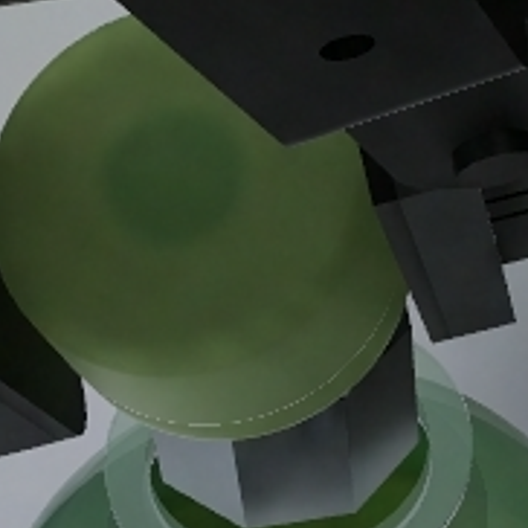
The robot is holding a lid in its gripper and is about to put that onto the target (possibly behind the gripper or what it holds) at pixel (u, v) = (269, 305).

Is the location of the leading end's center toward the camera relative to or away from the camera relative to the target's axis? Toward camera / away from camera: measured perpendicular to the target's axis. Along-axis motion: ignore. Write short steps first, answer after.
Leading end at [230, 260], target at [269, 305]
Gap along the axis ≈ 8.3 mm
Pushed straight on, it lands at [241, 331]
Its miss has a component of 21.3 px toward the camera
Scale that way ≈ 8.91 px/mm
Offset = 21.3 / 8.91 = 2.4 mm
Final answer: Toward
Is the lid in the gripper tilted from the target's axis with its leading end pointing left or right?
Right
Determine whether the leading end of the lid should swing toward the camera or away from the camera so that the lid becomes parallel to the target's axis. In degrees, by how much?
Toward, 24 degrees
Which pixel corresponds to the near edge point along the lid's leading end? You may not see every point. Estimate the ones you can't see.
[269, 433]
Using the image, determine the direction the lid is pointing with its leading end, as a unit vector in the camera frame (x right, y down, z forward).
[0.15, 0.33, 0.93]
